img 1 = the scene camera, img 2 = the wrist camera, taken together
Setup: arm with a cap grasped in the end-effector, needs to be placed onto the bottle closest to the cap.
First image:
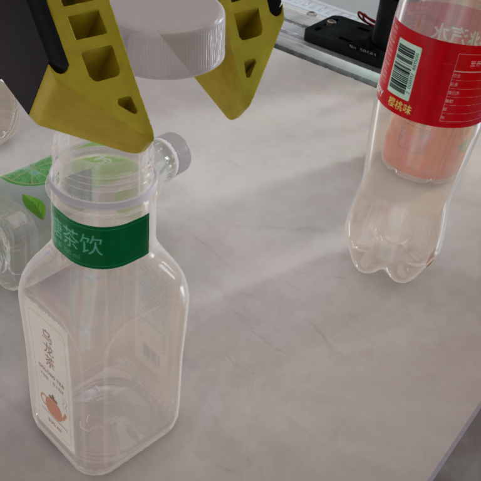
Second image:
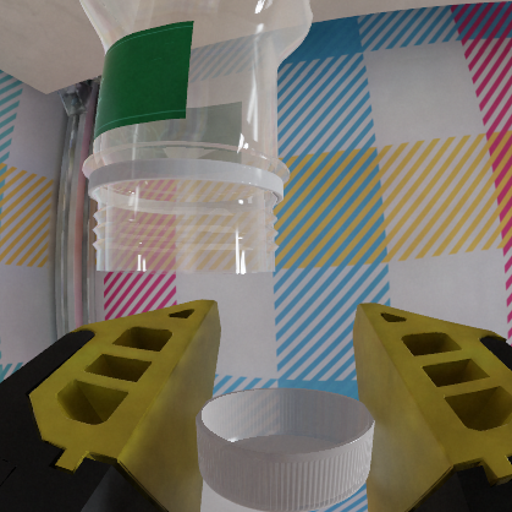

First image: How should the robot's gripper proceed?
Tilt the cap's tail end 3.5° right, pivoting on its leading end. Move the cap 21 mm left. Then slide it straight on.
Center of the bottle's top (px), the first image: (103, 139)
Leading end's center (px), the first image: (165, 52)
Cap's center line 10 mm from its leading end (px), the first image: (164, 24)
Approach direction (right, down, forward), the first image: [-0.10, 0.79, 0.60]
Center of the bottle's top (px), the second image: (186, 272)
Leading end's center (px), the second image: (285, 414)
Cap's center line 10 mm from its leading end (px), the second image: (284, 449)
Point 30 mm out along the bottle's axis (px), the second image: (195, 413)
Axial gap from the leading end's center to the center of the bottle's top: 34 mm
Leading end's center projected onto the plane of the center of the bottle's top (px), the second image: (277, 270)
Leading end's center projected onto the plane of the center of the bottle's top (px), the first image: (161, 141)
